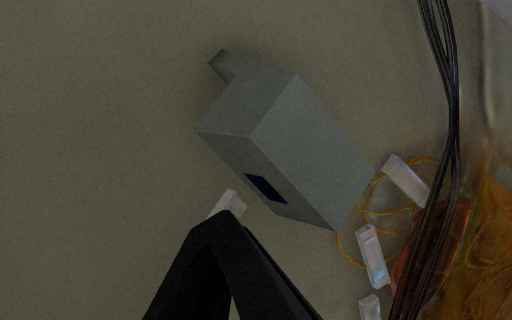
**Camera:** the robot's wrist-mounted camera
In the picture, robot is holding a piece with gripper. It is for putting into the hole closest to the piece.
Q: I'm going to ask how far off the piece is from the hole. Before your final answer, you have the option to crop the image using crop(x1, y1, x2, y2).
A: crop(210, 130, 330, 250)
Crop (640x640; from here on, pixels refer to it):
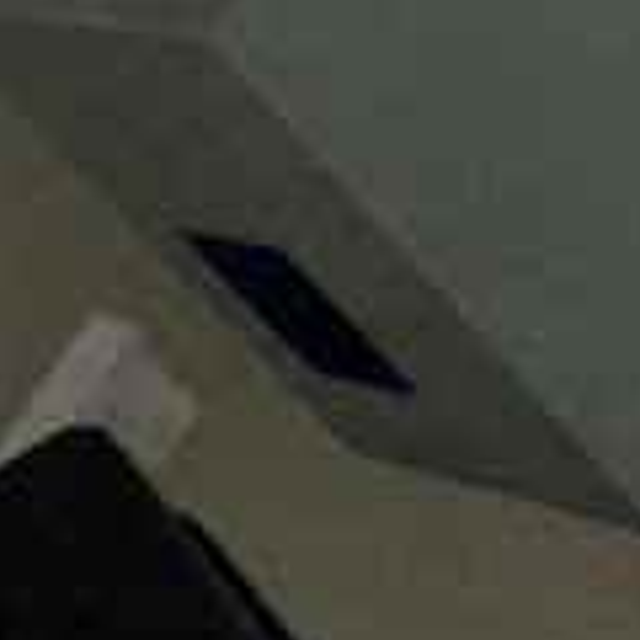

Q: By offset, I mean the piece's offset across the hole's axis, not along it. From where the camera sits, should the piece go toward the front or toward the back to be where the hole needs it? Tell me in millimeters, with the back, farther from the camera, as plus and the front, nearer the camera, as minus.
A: -8.7 mm

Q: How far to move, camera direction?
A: 8.7 mm toward the camera.

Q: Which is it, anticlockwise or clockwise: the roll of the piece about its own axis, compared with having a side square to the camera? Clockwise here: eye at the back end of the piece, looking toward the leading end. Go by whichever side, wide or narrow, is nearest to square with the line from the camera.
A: clockwise
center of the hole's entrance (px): [299, 313]
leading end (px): [152, 355]
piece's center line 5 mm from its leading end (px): [105, 423]
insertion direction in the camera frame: [0.56, -0.77, 0.31]
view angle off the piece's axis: 75°
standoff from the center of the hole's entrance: 4.8 mm
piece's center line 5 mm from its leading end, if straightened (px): [103, 422]
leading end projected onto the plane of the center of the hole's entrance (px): [198, 291]
